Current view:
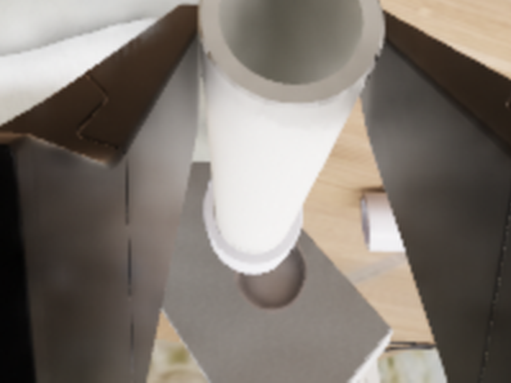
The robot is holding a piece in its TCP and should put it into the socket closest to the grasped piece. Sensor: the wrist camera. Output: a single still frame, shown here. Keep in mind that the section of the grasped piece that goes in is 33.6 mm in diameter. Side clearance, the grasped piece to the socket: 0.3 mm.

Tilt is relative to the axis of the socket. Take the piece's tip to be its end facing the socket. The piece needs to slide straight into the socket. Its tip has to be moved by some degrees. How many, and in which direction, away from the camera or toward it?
11.8 degrees, toward the camera.
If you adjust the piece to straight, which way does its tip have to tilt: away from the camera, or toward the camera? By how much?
Toward the camera, 11.8 degrees
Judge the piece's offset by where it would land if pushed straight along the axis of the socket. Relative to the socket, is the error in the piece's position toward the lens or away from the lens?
Toward the lens
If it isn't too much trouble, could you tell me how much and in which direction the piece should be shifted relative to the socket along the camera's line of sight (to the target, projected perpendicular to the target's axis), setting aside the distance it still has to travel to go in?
12 mm away from the camera
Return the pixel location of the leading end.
(251, 221)
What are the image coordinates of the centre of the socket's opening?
(270, 269)
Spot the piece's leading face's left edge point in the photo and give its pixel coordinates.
(207, 228)
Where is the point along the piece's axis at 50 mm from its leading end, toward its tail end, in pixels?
(255, 195)
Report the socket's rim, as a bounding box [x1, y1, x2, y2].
[236, 231, 305, 309]
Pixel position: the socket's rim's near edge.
(277, 309)
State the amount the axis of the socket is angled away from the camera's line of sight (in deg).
16.1°
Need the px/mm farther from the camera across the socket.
2.3
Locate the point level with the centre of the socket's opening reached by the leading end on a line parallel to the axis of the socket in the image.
(264, 297)
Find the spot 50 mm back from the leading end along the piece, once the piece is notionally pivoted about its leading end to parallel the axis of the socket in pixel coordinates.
(241, 163)
